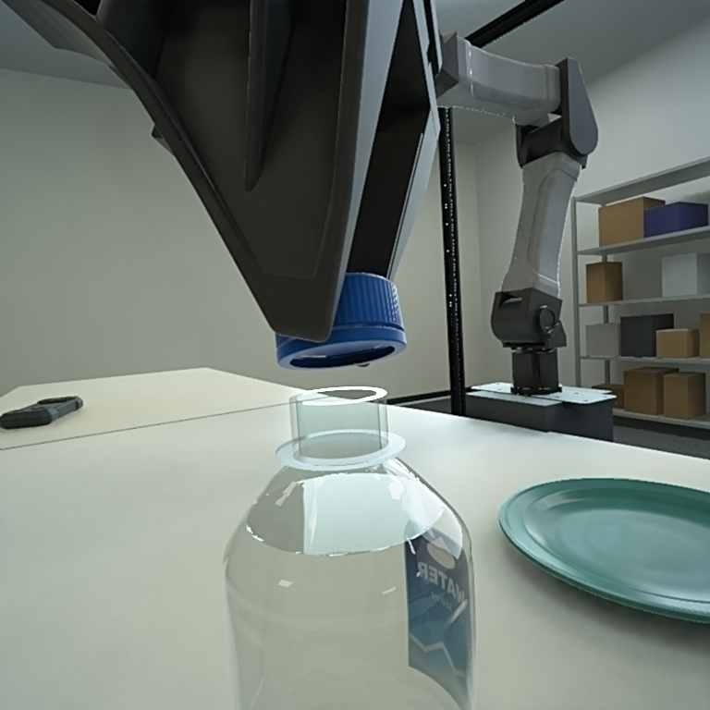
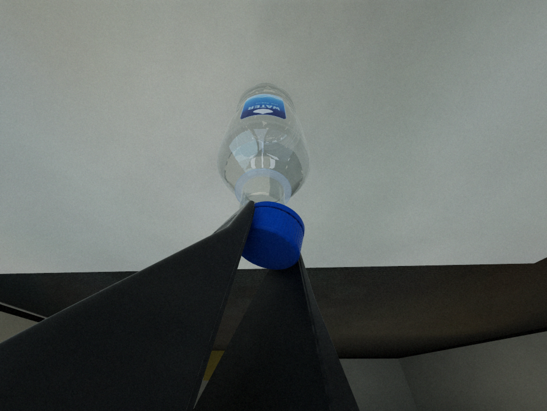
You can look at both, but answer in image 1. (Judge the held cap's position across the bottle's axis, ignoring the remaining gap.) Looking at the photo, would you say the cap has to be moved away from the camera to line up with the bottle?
Yes

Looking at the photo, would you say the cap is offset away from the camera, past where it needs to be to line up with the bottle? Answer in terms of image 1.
No

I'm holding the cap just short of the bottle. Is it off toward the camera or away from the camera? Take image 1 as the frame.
It's off toward the camera.

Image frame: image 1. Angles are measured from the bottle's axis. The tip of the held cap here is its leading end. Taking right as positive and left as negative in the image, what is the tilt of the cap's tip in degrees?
3.8°

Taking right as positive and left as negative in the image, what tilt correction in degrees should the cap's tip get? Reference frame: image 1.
-3.8°

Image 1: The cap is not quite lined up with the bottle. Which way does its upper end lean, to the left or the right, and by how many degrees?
To the left, 3.8°

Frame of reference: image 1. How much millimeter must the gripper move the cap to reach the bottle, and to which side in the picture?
1.8 mm to the left

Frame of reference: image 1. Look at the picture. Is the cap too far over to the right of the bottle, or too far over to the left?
right

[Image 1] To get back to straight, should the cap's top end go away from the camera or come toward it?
Toward

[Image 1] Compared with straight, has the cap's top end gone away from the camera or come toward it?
Away
